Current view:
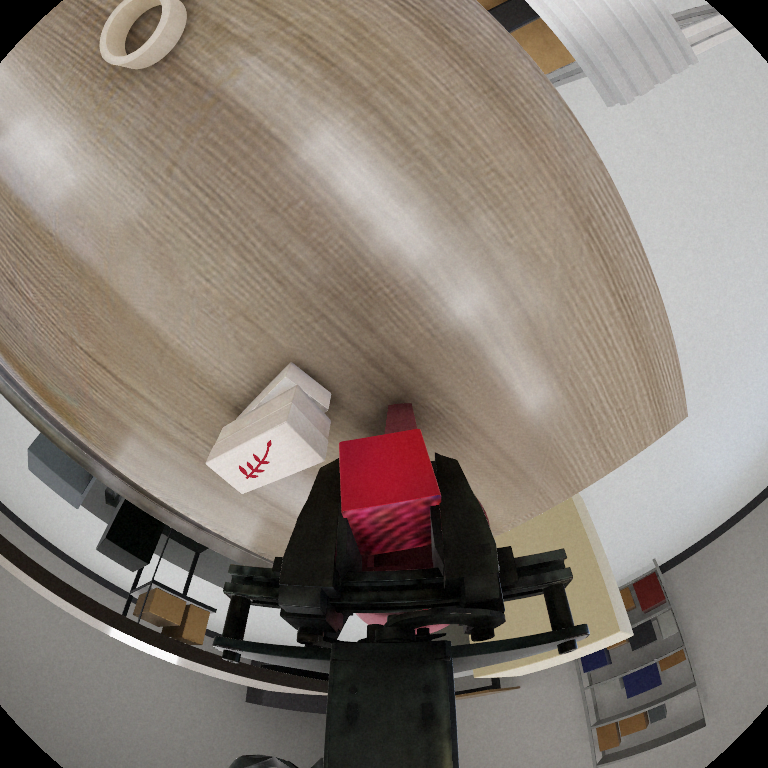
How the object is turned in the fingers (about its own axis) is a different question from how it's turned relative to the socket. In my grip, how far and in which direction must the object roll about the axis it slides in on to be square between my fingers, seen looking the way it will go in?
7.6° clockwise
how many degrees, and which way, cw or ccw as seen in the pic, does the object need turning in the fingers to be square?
7.6° cw
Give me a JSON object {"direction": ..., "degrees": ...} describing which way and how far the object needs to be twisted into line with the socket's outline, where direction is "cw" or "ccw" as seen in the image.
{"direction": "cw", "degrees": 7.6}
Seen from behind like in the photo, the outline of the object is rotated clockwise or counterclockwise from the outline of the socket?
counterclockwise
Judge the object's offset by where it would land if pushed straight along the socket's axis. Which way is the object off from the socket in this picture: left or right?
left
